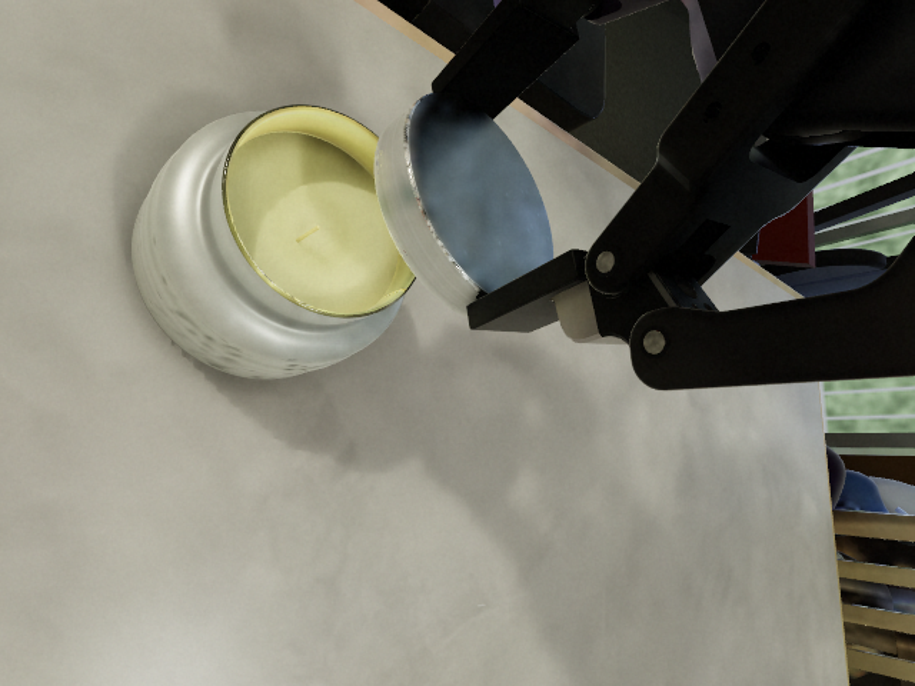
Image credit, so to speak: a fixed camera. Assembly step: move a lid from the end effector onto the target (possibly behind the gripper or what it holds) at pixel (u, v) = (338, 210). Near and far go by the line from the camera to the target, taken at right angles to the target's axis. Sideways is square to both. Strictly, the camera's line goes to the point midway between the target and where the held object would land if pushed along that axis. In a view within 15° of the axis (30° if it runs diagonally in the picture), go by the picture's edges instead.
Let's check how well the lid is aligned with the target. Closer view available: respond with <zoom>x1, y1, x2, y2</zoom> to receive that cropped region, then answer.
<zoom>170, 0, 700, 530</zoom>
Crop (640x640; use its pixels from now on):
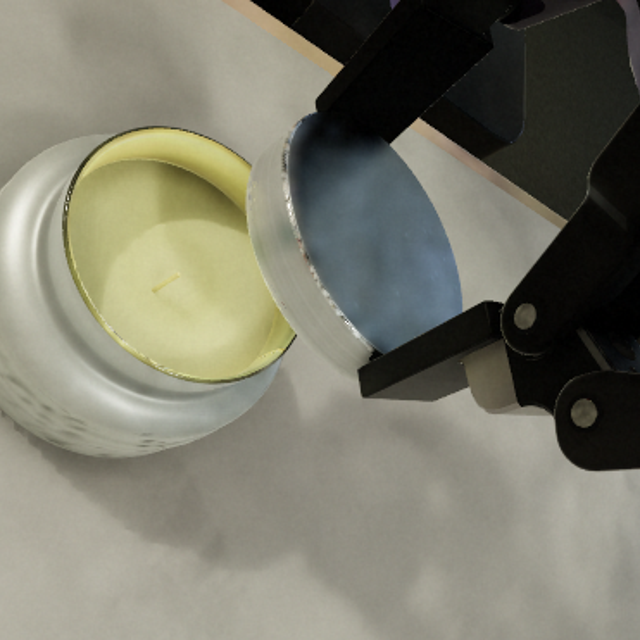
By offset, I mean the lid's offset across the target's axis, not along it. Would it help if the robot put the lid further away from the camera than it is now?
No
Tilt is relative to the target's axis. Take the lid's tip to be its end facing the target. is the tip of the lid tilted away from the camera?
no
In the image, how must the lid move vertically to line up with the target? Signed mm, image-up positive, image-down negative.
+18.8 mm
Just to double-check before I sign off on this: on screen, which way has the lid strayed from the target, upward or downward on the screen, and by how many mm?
Downward, 18.8 mm
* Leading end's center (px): [347, 262]
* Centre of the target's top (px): [202, 254]
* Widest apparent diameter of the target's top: 282 px
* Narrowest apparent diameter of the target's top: 220 px
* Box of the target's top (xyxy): [63, 125, 310, 382]
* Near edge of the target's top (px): [92, 314]
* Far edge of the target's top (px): [288, 207]
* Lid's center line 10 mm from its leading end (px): [379, 244]
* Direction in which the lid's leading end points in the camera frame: [-0.74, 0.27, 0.62]
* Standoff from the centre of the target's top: 11.0 mm
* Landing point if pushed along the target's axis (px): [320, 276]
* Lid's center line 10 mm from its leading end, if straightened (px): [375, 248]
